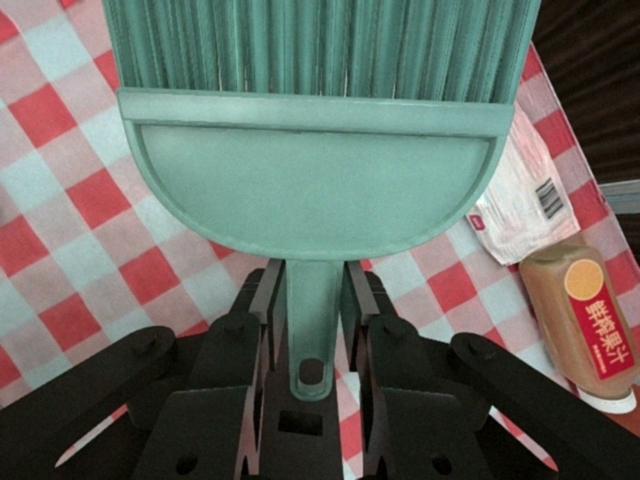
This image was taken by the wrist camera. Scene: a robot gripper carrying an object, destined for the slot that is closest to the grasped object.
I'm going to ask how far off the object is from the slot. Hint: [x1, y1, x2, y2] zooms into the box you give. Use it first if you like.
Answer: [190, 250, 420, 480]
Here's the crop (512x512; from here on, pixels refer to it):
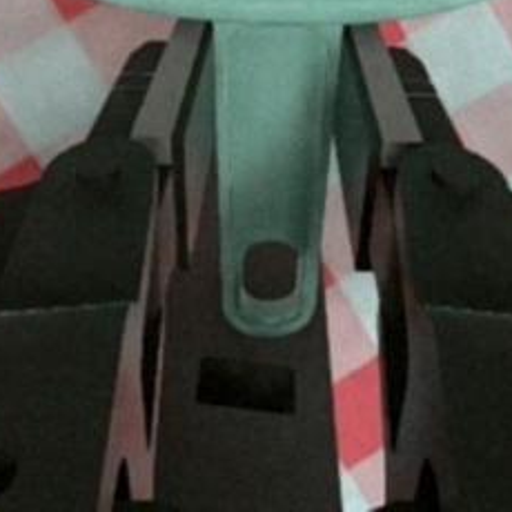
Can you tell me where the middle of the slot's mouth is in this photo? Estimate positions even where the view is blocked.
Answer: (247, 384)
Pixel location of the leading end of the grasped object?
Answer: (268, 322)
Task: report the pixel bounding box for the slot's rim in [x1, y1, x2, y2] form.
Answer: [194, 354, 295, 415]
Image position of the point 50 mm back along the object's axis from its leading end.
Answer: (274, 140)
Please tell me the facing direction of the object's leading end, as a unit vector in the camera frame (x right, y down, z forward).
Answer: [-0.04, 0.93, 0.36]
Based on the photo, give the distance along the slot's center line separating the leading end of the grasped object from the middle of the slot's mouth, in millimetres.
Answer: 22.6 mm
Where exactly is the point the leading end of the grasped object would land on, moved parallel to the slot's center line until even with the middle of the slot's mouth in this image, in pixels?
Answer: (249, 387)
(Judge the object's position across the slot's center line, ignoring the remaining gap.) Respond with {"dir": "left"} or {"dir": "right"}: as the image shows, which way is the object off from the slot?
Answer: {"dir": "right"}
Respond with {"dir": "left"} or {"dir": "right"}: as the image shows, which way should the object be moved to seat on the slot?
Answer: {"dir": "left"}
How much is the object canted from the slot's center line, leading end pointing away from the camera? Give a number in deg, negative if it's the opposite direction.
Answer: +2.2
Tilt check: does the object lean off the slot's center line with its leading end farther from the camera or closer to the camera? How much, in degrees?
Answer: Farther, 2.2 degrees
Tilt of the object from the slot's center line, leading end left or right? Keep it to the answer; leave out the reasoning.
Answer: Right
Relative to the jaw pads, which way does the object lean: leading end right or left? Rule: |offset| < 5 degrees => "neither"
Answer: neither
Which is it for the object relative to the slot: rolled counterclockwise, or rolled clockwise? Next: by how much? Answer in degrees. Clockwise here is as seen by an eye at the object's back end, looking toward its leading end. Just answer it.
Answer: Counterclockwise, 0.3 degrees
